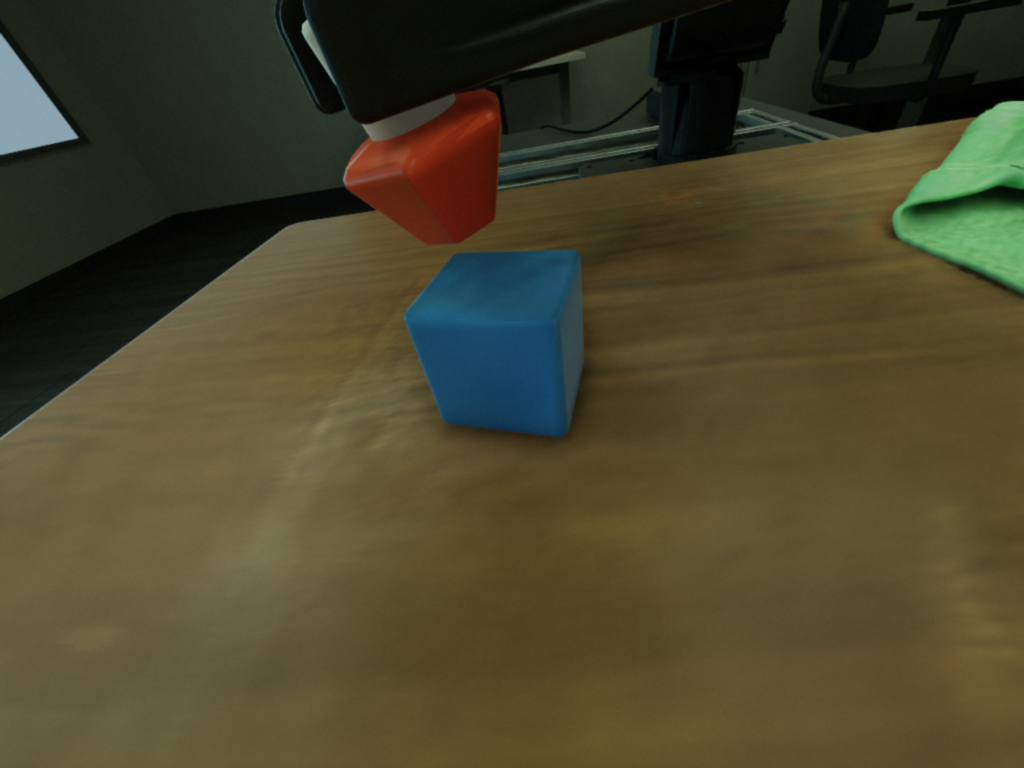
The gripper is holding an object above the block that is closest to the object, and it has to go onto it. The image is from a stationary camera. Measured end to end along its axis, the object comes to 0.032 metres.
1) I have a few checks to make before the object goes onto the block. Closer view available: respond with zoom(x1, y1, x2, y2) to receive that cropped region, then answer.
zoom(210, 30, 620, 440)
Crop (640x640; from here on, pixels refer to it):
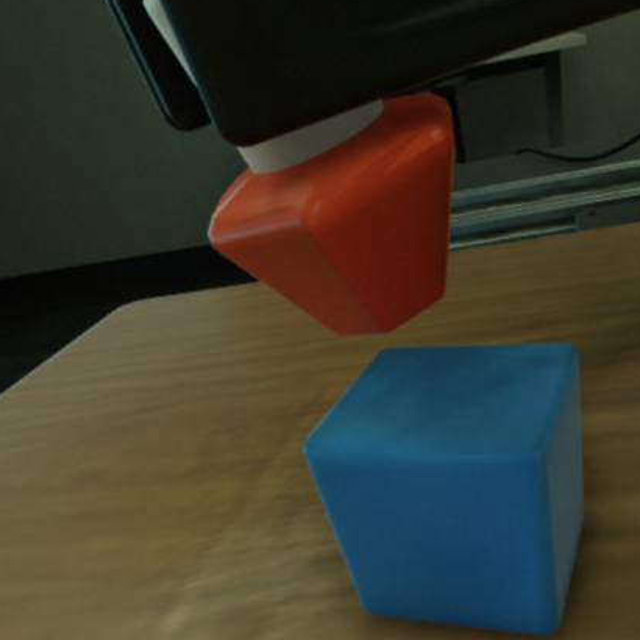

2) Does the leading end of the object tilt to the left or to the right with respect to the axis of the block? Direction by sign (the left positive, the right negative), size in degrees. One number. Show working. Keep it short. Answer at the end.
Leading end at (392, 302)
10 mm back along its center line: (353, 217)
If it were straight, that would be at (370, 209)
The difference has a component of 18.3 px to the left
At about 9.25 px/mm, that's 18.3 / 9.25 = 2.0 mm
Its top leans asin(2.0 / 10) = 12° that way, so its leading end points to the right
Final answer: -12

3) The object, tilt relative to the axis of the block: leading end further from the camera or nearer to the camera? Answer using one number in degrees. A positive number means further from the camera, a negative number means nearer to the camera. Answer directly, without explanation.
6

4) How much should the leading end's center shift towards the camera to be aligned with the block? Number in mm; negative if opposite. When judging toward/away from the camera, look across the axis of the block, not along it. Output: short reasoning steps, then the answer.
Leading end at (392, 302), block at (444, 387)
Gap along the axis ≈ 11.1 mm
Pushed straight on, it lands at (412, 388)
Its miss has a component of 5.7 px further from the camera
Scale that way ≈ 3.36 px/mm
Offset = 5.7 / 3.36 = 1.7 mm
Final answer: 1.7

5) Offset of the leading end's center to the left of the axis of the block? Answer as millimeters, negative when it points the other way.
4.2

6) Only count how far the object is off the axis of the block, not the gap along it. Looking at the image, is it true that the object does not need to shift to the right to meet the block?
No

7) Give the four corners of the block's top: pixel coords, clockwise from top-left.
(379, 344), (580, 337), (539, 450), (290, 444)

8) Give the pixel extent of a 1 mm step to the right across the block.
7.8

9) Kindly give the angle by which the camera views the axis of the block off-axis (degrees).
65°

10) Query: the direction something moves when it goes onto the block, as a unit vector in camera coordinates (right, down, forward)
[0.15, 0.75, 0.65]

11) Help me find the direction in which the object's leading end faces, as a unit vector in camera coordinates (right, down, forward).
[0.33, 0.63, 0.71]

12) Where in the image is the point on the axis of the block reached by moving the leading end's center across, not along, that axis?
(427, 300)
